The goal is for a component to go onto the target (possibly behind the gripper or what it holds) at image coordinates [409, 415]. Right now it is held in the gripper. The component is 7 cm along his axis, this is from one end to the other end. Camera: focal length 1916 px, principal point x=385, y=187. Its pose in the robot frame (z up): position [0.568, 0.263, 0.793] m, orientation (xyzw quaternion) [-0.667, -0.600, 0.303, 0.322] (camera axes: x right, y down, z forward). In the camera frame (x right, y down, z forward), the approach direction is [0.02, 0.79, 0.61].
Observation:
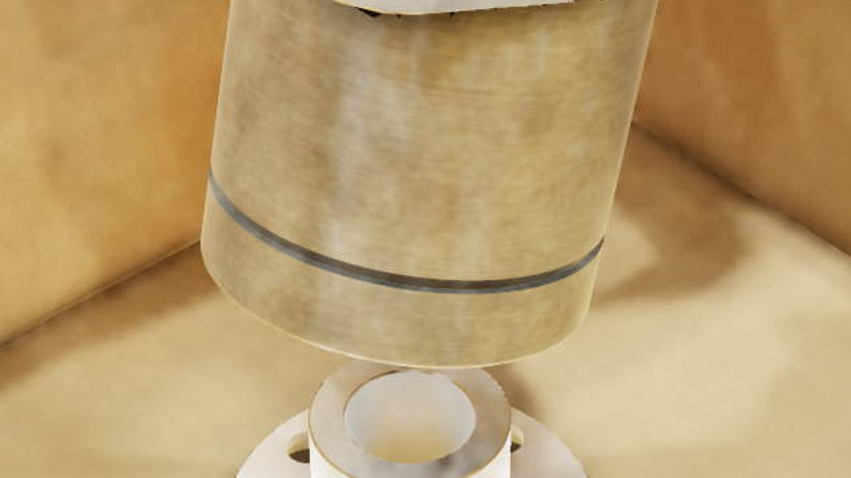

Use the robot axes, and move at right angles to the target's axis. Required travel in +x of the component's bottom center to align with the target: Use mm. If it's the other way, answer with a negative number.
0
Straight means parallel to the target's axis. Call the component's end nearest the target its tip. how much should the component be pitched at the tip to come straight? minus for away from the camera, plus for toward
-12.1°
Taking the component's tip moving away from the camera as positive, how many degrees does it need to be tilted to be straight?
12.1°
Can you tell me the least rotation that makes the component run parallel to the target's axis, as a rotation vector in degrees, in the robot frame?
[11, 11, 0]
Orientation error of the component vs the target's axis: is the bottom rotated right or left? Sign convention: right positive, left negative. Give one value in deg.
-9.8
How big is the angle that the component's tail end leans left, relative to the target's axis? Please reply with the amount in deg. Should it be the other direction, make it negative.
-9.8
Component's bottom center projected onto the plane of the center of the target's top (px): x=398, y=416
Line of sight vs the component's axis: 62.6°
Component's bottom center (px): x=395, y=267
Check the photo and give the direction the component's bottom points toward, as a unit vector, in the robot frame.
[0.19, -0.19, -0.96]
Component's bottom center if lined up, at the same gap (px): x=407, y=265
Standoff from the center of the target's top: 27 mm
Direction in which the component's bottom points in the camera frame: [-0.15, 0.89, 0.42]
